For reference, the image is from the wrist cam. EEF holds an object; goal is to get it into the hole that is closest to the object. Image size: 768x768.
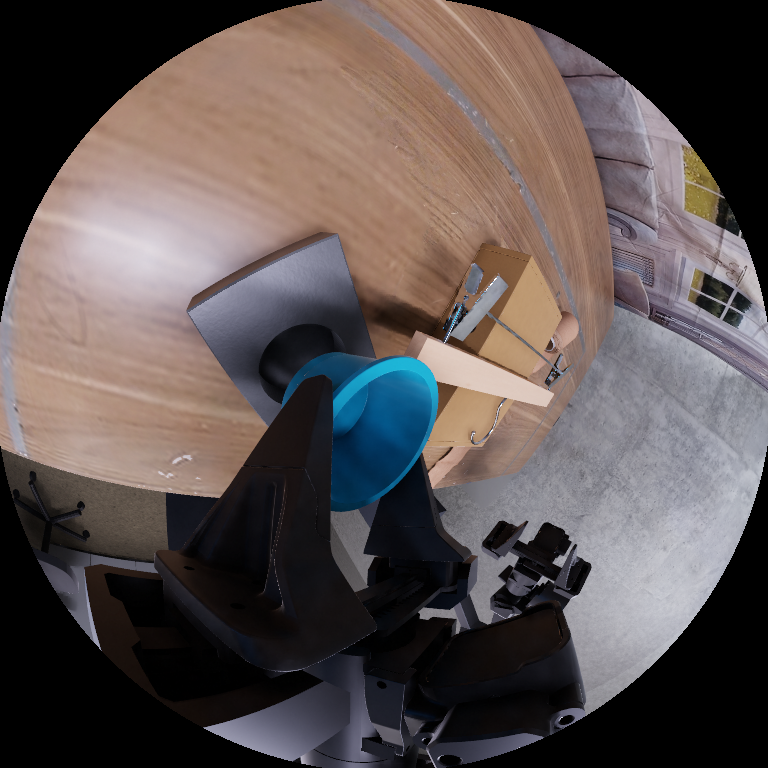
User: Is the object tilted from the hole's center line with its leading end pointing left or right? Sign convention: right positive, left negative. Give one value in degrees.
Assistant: -13.1

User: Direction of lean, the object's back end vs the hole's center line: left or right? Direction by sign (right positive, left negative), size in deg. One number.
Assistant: 13.1

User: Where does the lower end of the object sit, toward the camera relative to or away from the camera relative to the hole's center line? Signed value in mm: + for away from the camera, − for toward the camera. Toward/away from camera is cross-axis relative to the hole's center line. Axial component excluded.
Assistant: -6
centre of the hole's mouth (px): (304, 368)
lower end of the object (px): (328, 402)
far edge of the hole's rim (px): (323, 398)
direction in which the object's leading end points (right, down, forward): [-0.68, -0.36, 0.64]
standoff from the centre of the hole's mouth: 49 mm
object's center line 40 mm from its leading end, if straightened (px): (363, 454)
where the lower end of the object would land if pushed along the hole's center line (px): (302, 360)
